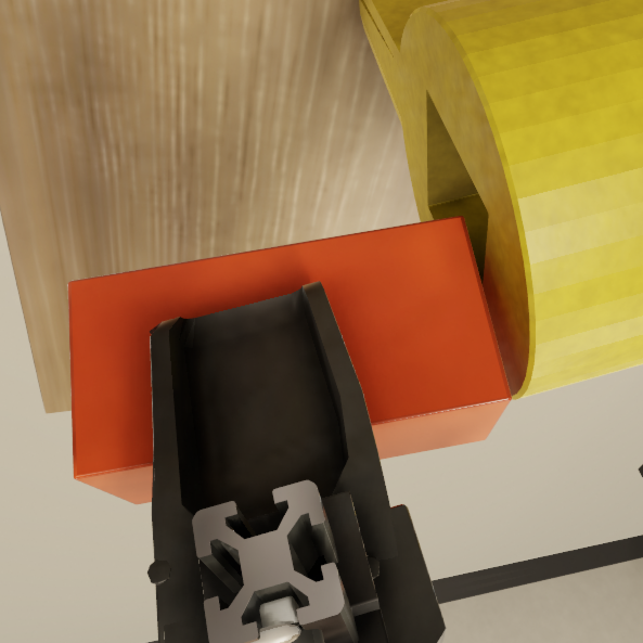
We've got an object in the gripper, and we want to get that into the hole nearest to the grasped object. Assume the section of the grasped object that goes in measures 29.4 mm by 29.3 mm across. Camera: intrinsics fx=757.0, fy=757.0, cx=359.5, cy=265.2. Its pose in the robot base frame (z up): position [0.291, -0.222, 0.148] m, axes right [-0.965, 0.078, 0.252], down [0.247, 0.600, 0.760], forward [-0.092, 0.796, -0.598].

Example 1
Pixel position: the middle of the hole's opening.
[453, 209]
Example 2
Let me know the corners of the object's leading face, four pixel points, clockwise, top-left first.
[464, 212], [513, 399], [487, 441], [449, 286]
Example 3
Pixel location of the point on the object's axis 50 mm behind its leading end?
[168, 388]
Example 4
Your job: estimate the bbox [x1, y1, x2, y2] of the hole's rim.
[426, 87, 488, 325]
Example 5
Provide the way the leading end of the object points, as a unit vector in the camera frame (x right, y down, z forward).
[0.98, -0.17, 0.05]
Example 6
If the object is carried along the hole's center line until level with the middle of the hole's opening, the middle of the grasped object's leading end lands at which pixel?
[496, 328]
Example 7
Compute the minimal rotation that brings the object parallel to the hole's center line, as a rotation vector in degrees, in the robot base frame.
[0, -5, 1]
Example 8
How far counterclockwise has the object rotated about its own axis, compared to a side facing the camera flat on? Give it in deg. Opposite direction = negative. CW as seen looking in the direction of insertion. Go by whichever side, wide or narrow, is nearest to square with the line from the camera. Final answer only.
18
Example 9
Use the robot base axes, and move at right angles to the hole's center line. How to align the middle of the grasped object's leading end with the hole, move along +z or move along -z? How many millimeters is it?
-z, 21.8 mm
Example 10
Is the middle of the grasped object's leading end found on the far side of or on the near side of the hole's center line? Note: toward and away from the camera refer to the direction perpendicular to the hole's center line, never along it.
near side
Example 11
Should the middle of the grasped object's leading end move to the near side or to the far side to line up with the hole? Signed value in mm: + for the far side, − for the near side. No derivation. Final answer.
7.8
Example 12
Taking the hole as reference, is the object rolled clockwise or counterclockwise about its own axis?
clockwise
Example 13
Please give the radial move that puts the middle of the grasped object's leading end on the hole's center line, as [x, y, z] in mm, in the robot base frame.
[0.0, -5.6, -21.8]
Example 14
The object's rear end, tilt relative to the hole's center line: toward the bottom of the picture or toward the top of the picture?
up
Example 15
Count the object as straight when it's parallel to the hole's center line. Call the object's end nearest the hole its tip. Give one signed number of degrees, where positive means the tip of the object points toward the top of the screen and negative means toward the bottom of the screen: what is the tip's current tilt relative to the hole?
-5
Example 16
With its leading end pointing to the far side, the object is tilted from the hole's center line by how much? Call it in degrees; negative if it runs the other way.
-2
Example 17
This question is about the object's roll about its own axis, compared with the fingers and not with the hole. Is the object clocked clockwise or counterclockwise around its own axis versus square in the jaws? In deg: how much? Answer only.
clockwise, 9°
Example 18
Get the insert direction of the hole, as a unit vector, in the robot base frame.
[-1.00, 0.00, 0.00]
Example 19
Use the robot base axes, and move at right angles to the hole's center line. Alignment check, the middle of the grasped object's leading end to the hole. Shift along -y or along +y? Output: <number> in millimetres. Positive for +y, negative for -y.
-5.6
